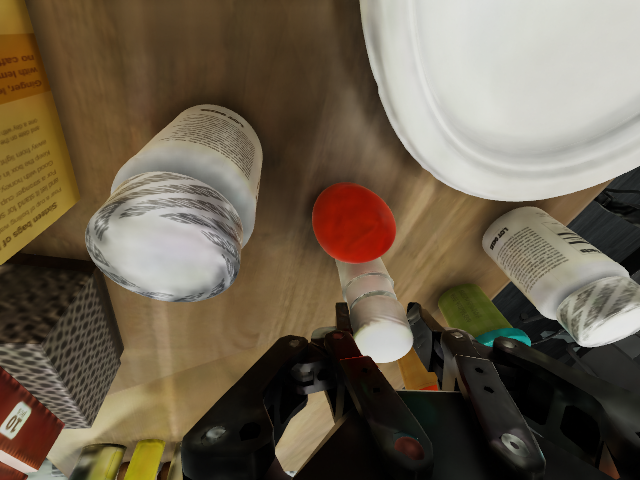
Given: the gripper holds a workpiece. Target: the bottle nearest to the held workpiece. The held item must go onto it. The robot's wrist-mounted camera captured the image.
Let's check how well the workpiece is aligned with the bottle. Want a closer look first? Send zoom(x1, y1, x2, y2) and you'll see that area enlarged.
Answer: zoom(300, 260, 410, 370)
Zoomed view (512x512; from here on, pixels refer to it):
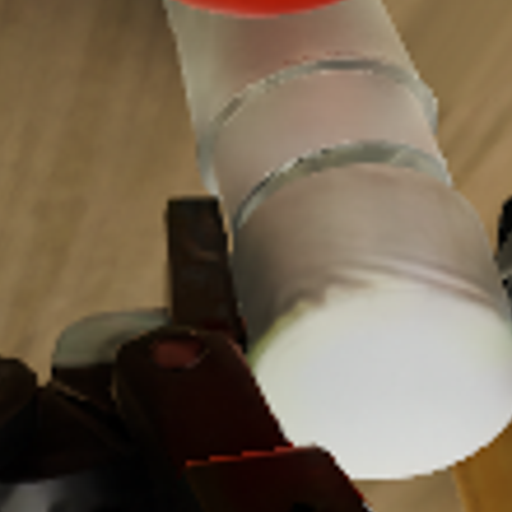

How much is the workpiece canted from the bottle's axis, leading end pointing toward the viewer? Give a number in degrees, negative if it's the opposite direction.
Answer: -11

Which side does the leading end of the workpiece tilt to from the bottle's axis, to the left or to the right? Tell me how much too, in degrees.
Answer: 3 degrees right

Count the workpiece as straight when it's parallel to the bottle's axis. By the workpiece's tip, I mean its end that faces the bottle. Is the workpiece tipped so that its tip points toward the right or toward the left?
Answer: Its tip points toward the right.

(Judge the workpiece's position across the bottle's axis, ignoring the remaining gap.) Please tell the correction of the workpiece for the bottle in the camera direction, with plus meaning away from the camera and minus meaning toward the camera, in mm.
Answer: -1.6 mm

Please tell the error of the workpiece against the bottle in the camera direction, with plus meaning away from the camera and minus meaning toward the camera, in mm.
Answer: +1.6 mm

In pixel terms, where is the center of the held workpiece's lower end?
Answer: (356, 263)

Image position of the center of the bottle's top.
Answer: (342, 217)

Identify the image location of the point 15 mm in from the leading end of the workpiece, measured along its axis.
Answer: (379, 358)

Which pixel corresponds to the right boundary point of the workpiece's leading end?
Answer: (487, 232)

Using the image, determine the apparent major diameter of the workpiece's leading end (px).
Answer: 260

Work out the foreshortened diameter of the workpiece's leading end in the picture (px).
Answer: 189

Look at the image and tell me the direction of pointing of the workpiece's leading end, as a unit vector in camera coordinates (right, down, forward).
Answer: [0.01, -0.49, 0.87]

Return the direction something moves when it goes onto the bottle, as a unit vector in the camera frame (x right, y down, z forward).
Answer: [-0.11, -0.62, 0.77]

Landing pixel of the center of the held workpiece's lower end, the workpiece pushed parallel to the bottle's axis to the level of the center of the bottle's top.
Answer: (344, 225)

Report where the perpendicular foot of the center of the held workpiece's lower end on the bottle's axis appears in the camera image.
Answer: (354, 256)

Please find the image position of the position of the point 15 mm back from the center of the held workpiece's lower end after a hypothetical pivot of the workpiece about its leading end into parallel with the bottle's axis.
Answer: (391, 370)
